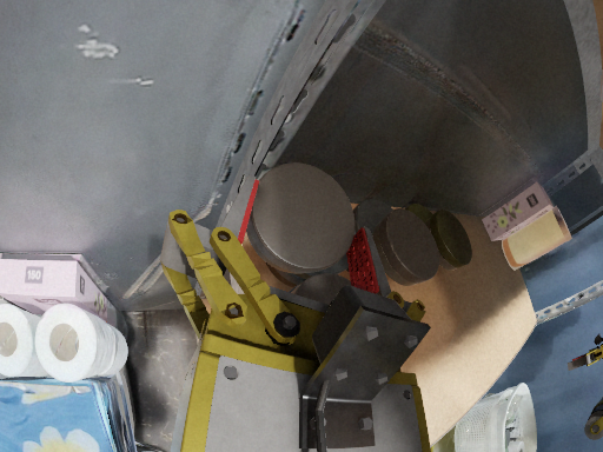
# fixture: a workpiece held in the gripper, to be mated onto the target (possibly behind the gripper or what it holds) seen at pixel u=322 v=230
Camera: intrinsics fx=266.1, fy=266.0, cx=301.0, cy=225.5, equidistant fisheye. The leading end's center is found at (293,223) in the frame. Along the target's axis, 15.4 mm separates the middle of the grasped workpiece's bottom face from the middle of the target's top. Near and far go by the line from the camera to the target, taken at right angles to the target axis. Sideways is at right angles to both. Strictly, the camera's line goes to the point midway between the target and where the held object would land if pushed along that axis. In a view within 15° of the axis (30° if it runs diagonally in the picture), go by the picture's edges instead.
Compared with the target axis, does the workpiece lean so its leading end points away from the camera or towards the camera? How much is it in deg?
Away, 10°
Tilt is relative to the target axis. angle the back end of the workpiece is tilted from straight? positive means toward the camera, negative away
+10°
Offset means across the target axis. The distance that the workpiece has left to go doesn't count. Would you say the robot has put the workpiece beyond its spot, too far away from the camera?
No
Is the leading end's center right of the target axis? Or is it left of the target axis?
Left
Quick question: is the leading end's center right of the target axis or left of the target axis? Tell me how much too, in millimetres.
Left, 21 mm
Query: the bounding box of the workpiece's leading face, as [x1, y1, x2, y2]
[244, 178, 337, 273]
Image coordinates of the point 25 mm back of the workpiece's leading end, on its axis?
(307,212)
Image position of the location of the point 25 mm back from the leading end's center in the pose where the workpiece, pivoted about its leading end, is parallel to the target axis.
(309,206)
